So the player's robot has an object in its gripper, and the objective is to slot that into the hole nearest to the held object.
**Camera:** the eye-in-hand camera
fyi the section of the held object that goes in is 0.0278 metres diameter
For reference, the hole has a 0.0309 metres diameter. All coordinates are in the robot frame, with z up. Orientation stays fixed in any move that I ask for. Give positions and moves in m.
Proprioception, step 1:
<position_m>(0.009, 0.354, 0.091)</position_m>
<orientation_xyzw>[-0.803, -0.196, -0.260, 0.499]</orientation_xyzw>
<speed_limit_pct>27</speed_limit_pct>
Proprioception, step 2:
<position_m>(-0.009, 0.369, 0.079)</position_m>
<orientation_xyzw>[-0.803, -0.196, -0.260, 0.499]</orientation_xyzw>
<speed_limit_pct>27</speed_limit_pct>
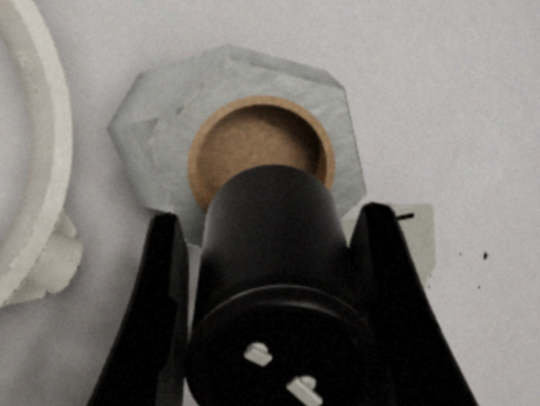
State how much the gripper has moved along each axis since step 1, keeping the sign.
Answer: (-0.018, 0.015, -0.012)
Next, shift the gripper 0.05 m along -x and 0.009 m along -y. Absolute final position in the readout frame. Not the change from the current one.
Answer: (-0.059, 0.360, 0.079)
